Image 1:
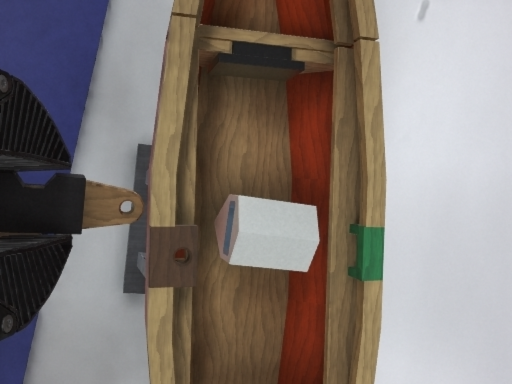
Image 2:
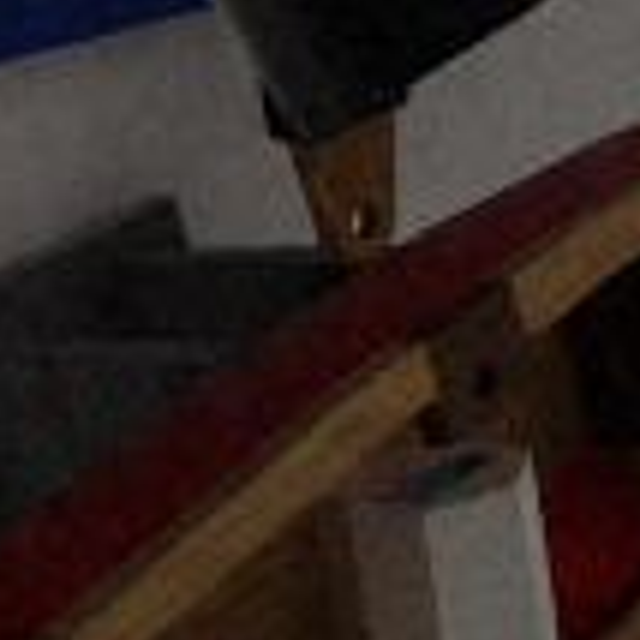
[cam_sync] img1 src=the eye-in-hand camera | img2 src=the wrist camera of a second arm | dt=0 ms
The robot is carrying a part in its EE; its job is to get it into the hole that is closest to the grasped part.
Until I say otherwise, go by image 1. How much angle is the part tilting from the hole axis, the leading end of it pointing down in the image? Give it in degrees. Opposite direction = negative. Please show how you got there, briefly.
Leading end at (143, 207)
50 mm back along its center line: (8, 200)
If it were straight, that would be at (11, 190)
The difference has a component of 10.0 px down in the image
At about 2.63 px/mm, that's 10.0 / 2.63 = 3.8 mm
Its tail end leans asin(3.8 / 50) = 4° that way, so its leading end points up in the image
Final answer: -4
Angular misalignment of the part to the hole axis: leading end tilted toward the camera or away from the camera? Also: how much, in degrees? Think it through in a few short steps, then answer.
If it were straight, the part would be seen about 86° from end-on
It's seen about 79° from end-on
Its tail end leans 86 - 79 = 7° toward the camera, so its leading end points away from the camera
Final answer: away, 7°
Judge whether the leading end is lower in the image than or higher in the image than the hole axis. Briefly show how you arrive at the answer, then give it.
Leading end at (143, 207), hole at (229, 227)
Gap along the axis ≈ 34.8 mm
Pushed straight in, it lands at (223, 217)
Its miss has a component of 9.5 px up in the image
Scale that way ≈ 2.36 px/mm
Offset = 9.5 / 2.36 = 4.0 mm
Final answer: higher
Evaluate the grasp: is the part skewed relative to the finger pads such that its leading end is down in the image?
yes
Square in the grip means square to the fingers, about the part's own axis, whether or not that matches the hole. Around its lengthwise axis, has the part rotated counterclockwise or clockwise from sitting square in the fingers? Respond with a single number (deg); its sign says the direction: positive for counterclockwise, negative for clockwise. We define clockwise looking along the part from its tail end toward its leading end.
-12
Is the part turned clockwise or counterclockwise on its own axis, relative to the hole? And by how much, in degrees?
clockwise, 9°
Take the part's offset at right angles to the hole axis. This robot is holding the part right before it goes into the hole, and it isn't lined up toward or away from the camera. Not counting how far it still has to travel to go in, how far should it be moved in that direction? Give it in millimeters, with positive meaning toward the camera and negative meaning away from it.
+11.4 mm
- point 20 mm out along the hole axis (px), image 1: (181, 221)
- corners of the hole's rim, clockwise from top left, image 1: (229, 205), (234, 206), (228, 250), (223, 248)
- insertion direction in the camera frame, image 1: [0.95, 0.14, 0.29]
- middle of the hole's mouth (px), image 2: (439, 477)
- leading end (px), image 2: (362, 260)
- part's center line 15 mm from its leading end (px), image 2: (348, 172)
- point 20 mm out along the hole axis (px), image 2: (419, 358)
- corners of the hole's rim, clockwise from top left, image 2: (385, 496), (456, 455), (493, 458), (422, 501)
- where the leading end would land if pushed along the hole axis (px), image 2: (399, 464)
